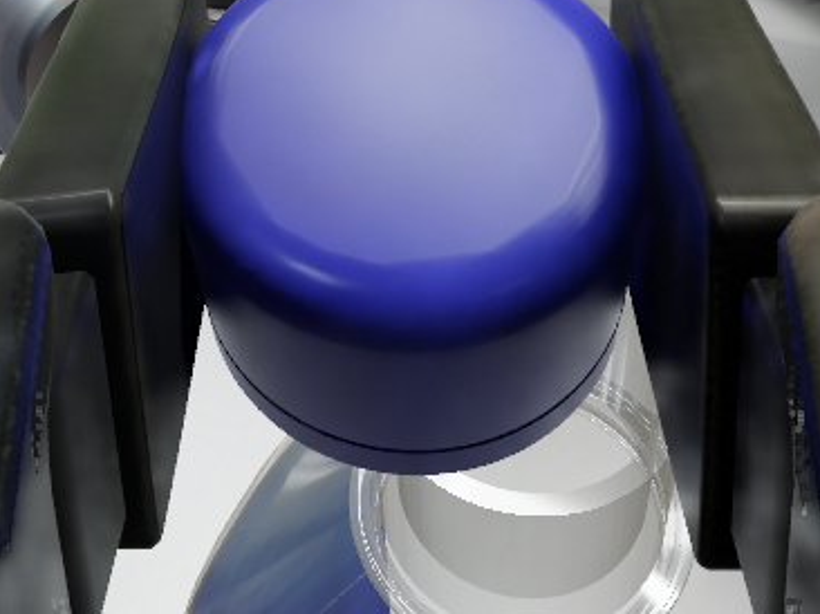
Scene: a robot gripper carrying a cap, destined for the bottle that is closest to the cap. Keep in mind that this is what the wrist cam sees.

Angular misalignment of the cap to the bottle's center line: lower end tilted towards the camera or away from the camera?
away
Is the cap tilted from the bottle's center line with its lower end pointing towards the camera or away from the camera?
away
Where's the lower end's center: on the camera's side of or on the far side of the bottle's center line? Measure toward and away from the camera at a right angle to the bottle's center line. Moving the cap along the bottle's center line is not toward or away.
camera's side
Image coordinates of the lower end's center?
(411, 275)
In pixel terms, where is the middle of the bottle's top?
(526, 367)
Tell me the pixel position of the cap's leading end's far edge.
(415, 105)
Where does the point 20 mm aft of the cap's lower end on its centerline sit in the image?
(405, 117)
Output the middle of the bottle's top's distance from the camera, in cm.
12.3 cm
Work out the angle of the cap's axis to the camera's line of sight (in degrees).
29°
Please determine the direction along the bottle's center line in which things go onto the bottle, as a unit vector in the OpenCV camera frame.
[0.10, 0.75, 0.66]
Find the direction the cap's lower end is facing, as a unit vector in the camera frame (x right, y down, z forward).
[0.10, 0.65, 0.75]
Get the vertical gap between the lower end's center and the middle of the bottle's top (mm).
15.5 mm
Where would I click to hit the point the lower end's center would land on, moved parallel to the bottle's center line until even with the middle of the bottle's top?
(417, 393)
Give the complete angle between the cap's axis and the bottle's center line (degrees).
8°
